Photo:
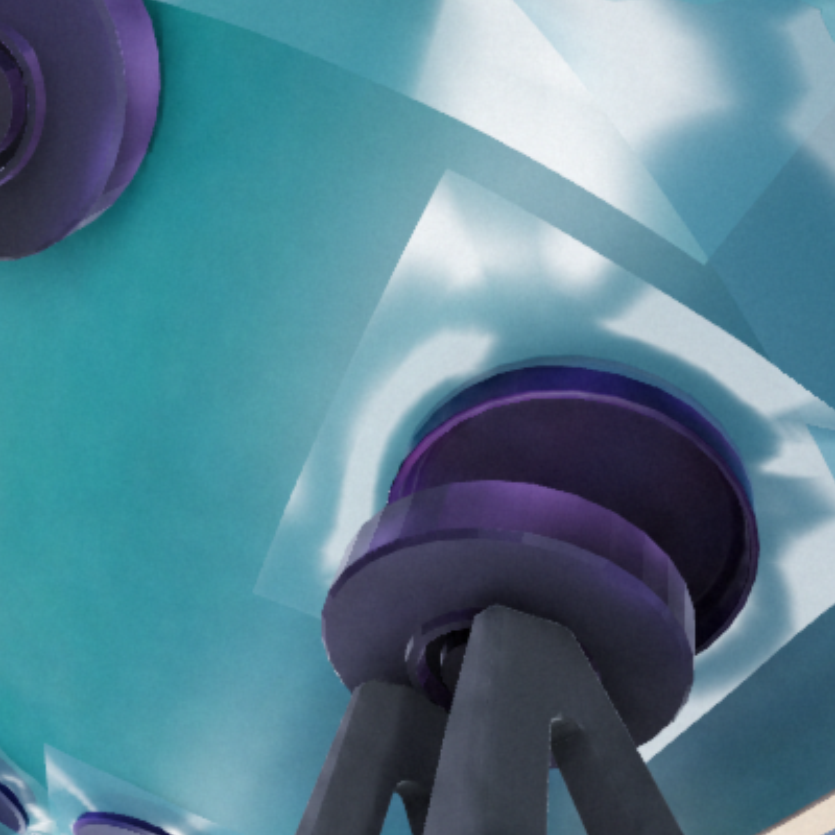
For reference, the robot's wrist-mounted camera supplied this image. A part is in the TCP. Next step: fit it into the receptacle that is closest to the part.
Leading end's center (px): (514,612)
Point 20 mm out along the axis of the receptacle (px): (555,647)
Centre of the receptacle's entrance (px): (568,559)
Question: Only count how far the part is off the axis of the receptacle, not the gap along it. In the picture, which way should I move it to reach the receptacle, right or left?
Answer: right
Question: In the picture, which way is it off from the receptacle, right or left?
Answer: left
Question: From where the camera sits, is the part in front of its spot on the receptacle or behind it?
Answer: behind
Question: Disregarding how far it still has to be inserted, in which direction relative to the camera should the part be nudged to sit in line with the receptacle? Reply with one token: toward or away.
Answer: toward
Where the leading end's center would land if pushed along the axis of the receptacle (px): (524,563)
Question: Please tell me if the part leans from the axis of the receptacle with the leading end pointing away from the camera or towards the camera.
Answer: Towards
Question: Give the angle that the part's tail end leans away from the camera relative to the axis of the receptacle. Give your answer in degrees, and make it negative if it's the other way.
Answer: 5
